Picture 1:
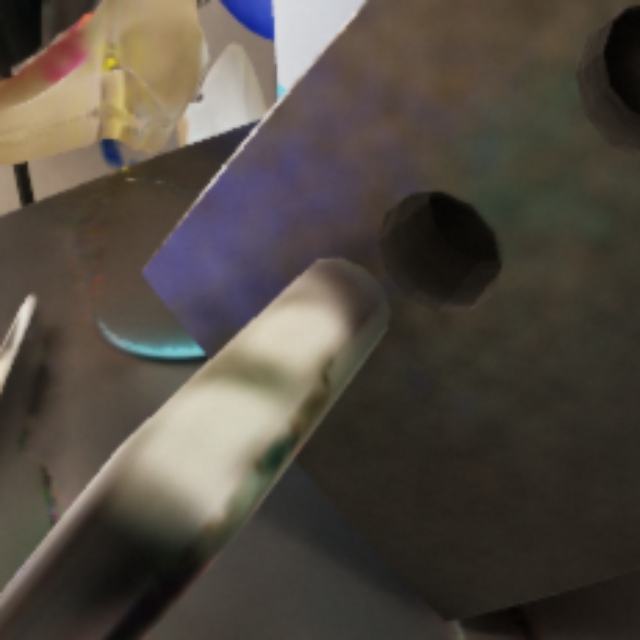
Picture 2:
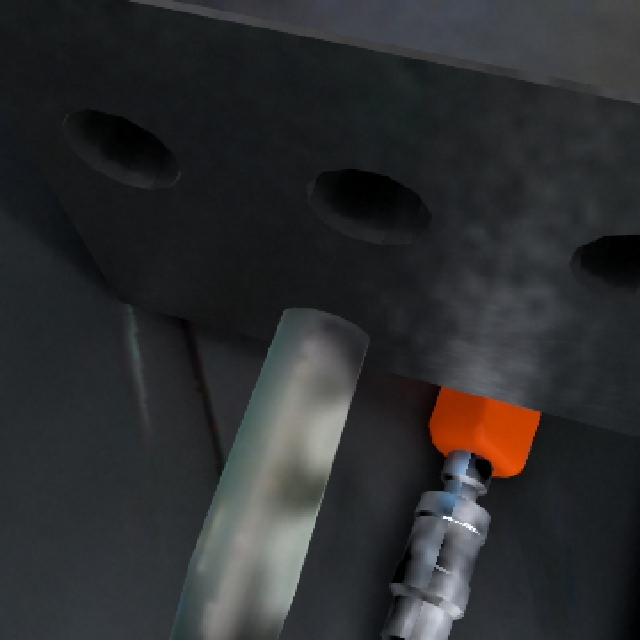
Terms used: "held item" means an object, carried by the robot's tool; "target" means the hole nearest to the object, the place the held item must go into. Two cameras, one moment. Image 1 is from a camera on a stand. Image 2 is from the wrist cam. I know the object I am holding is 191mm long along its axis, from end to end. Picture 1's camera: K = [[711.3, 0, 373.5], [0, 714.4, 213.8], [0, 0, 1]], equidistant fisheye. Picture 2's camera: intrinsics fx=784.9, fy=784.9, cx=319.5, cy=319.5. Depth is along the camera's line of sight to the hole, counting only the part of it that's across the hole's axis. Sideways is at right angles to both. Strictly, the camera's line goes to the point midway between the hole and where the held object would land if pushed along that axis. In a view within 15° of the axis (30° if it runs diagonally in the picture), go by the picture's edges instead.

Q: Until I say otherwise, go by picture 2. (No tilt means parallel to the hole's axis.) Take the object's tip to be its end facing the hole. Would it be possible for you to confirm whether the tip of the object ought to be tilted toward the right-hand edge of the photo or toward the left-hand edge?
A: It ought to be tilted toward the left-hand edge.

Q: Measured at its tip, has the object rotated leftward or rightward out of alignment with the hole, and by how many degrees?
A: Rightward, 1.7°

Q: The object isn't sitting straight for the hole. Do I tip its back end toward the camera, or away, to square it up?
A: Toward

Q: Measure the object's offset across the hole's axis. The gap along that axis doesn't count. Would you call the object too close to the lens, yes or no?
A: Yes

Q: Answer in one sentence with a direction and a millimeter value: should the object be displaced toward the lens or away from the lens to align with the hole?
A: It should be displaced 3.4 mm away from the lens.
